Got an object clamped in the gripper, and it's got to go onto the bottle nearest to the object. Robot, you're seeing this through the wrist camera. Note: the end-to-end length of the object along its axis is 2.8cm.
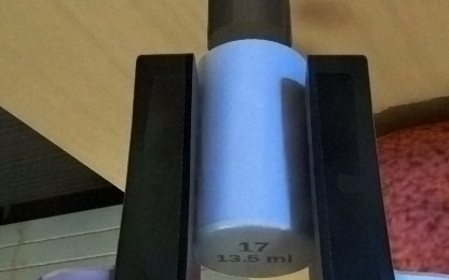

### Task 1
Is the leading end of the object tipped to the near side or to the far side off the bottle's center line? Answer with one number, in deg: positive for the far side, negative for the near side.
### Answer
5
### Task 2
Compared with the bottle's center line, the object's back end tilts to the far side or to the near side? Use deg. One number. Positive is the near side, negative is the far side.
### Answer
5
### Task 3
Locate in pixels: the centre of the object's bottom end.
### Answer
(251, 75)
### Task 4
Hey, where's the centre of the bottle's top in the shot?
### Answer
(249, 45)
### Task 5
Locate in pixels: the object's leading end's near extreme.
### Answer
(251, 38)
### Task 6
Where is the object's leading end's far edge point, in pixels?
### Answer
(252, 108)
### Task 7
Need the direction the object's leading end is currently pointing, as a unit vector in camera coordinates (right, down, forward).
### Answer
[0.03, -0.73, 0.69]
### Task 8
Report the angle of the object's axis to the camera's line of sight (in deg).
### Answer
53
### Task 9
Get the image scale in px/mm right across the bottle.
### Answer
6.5
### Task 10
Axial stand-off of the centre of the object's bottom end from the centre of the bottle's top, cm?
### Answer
0.56 cm
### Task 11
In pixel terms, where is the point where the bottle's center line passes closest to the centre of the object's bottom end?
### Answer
(250, 76)
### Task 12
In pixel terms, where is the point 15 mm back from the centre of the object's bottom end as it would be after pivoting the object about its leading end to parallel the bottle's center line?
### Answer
(254, 168)
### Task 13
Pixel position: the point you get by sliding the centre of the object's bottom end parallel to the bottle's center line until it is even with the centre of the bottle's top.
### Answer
(251, 44)
